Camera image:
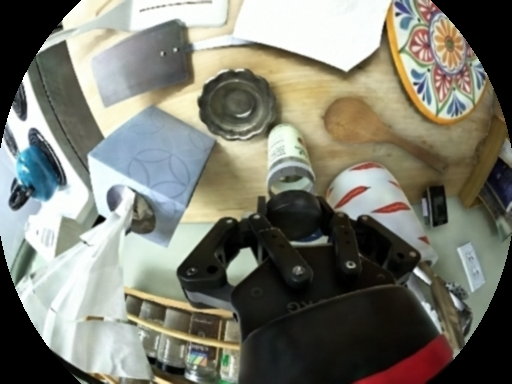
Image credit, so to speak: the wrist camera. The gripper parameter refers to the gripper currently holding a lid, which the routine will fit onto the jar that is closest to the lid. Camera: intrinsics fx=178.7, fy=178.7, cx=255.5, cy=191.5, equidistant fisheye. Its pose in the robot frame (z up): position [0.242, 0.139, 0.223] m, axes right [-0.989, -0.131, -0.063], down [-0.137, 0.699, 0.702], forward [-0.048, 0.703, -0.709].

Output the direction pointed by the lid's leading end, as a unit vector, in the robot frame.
[0.04, 0.10, -0.99]
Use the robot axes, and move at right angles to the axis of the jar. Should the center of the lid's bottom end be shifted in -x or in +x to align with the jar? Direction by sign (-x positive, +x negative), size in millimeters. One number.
-0.9
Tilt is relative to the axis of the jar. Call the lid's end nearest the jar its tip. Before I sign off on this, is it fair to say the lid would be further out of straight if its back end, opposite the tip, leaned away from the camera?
No
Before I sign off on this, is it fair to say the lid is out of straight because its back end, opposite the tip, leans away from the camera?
No
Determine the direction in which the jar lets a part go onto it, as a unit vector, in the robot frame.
[0.00, 0.00, -1.00]
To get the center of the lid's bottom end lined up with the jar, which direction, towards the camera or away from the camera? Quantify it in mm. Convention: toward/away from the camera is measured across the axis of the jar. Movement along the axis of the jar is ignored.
Towards, 8.8 mm
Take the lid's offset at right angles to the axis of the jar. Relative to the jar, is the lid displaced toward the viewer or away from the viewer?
Away from the viewer
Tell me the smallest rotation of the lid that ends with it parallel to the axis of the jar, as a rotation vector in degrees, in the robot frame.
[-6, 2, 0]
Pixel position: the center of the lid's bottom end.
x=291, y=211
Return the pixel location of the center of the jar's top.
x=292, y=192
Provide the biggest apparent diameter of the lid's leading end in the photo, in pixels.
56 px
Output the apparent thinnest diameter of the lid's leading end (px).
39 px
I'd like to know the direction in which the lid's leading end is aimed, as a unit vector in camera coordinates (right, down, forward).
[0.01, -0.64, 0.77]
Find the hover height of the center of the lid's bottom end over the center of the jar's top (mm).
14.8 mm
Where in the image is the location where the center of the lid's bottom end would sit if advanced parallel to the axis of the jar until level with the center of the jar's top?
x=290, y=199
